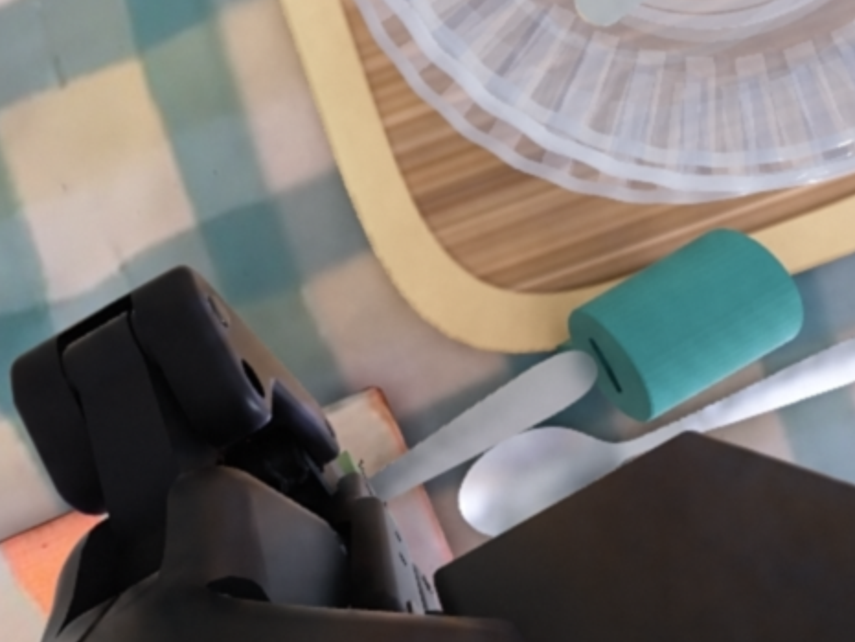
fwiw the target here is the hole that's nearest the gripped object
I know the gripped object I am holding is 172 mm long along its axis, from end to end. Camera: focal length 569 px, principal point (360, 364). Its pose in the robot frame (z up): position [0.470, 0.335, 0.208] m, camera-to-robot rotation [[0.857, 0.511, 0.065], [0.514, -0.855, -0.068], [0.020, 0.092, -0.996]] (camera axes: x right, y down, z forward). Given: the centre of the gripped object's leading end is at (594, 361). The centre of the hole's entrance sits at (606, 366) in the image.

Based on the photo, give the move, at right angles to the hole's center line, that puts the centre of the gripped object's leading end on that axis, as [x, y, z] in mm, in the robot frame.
[2.9, -1.6, -0.6]
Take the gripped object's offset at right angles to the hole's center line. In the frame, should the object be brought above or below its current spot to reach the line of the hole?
Below
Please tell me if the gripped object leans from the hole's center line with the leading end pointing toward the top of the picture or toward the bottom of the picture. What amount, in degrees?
0°
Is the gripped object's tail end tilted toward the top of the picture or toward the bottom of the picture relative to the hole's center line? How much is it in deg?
0°
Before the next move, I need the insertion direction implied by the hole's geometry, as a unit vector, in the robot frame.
[0.48, 0.88, 0.00]
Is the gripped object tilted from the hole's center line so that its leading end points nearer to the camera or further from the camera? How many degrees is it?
2° further
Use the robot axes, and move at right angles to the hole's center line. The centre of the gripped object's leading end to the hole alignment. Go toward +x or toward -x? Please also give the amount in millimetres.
3 mm +x
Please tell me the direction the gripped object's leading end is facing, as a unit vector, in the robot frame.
[0.49, 0.87, -0.03]
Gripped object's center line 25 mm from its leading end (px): (521, 403)
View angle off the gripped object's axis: 71°
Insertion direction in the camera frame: [0.86, -0.51, -0.03]
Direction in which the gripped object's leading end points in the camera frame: [0.87, -0.50, 0.00]
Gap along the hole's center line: 3 mm
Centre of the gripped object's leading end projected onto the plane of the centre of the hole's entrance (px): (602, 357)
